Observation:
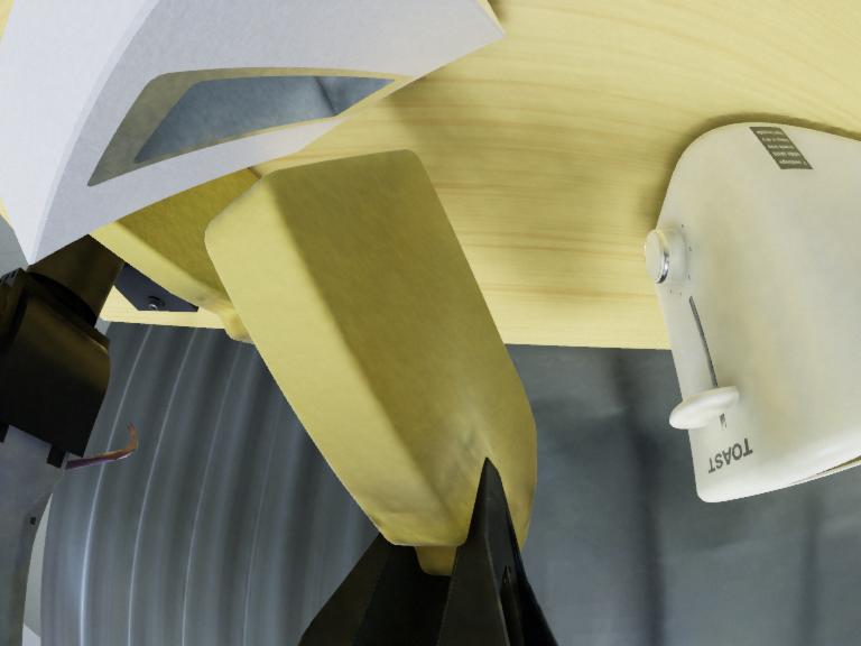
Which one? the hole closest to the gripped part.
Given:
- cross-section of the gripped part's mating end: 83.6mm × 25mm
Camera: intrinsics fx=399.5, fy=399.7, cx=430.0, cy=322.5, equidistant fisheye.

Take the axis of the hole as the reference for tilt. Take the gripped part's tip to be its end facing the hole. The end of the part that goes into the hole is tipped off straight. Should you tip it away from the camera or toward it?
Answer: toward
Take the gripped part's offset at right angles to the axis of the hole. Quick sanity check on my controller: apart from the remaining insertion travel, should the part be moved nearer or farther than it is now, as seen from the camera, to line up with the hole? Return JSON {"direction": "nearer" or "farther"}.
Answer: {"direction": "nearer"}
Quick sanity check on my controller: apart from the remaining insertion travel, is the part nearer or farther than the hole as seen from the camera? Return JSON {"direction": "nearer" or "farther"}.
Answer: {"direction": "farther"}
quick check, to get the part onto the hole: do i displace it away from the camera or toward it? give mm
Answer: toward the camera, 11.4 mm
